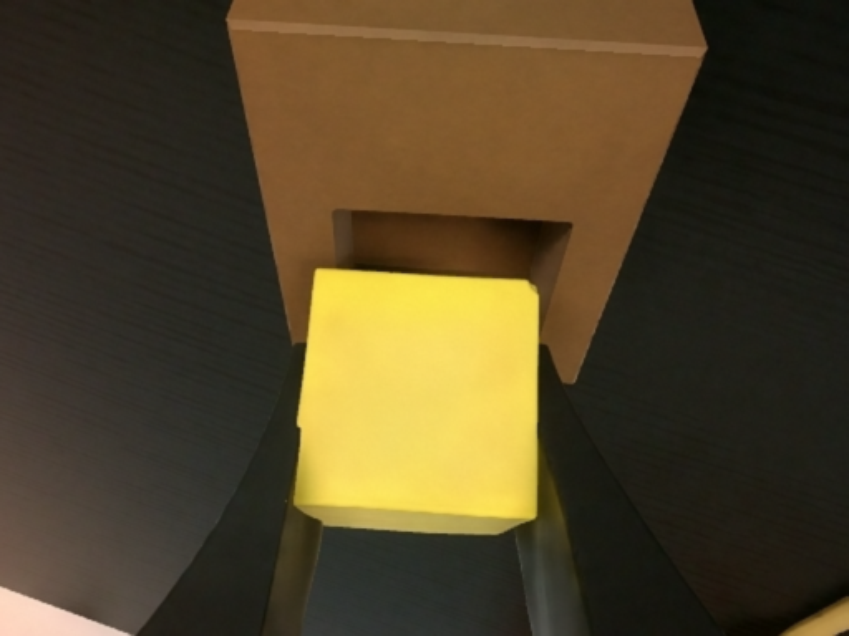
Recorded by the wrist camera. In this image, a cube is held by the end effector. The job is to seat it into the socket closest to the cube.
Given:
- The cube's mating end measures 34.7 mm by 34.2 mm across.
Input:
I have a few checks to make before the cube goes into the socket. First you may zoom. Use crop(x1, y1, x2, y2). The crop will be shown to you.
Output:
crop(190, 146, 680, 636)
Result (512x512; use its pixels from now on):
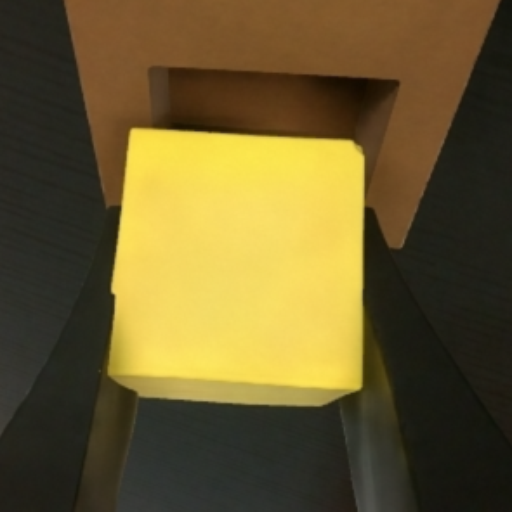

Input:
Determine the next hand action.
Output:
Swing the cube's rear end 15.5° closer to the camera, pivoting on its leading end. Shift the cube 0.0037 m right. Then push it straight in.

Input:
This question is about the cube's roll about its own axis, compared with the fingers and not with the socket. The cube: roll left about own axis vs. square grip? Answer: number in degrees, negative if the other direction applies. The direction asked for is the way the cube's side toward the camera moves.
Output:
-0.3
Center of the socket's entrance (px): [265, 151]
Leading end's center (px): [242, 175]
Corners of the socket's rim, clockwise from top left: [145, 64], [401, 80], [360, 219], [159, 208]
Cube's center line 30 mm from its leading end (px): [234, 358]
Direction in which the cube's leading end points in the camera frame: [0.04, -0.93, 0.36]
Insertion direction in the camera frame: [0.05, -0.80, 0.60]
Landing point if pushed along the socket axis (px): [243, 152]
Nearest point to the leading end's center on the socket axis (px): [264, 174]
